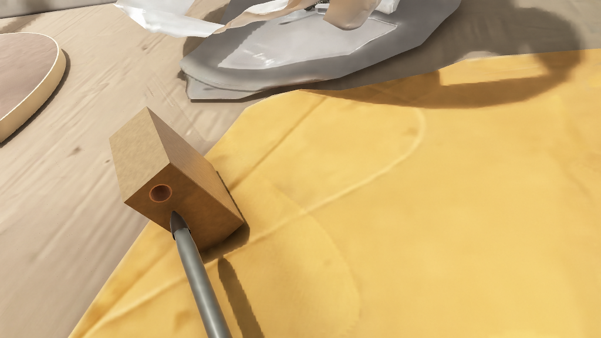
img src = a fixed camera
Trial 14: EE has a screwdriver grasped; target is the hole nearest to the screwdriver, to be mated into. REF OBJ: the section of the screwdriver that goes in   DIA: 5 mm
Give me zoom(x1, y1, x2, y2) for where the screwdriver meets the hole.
zoom(120, 170, 240, 290)
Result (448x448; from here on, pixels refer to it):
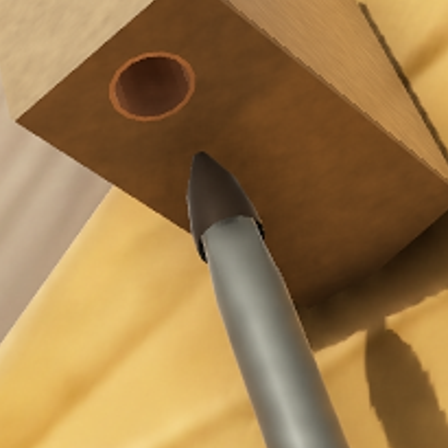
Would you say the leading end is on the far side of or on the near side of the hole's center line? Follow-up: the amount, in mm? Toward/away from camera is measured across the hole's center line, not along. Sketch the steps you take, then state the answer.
Leading end at (200, 157), hole at (152, 86)
Gap along the axis ≈ 1.5 mm
Pushed straight in, it lands at (196, 146)
Its miss has a component of 70.5 px to the far side
Scale that way ≈ 9.94 px/mm
Offset = 70.5 / 9.94 = 7.1 mm
Final answer: Far side, 7.1 mm
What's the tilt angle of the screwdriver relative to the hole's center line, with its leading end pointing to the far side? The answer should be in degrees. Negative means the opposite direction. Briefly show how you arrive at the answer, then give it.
Leading end at (200, 157)
20 mm back along its center line: (266, 334)
If it were straight, that would be at (261, 326)
The difference has a component of 9.6 px to the far side
At about 9.84 px/mm, that's 9.6 / 9.84 = 1.0 mm
Its back end leans asin(1.0 / 20) = 3° that way, so its leading end points to the near side
Final answer: -3
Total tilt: 3°
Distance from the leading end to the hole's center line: 7.3 mm
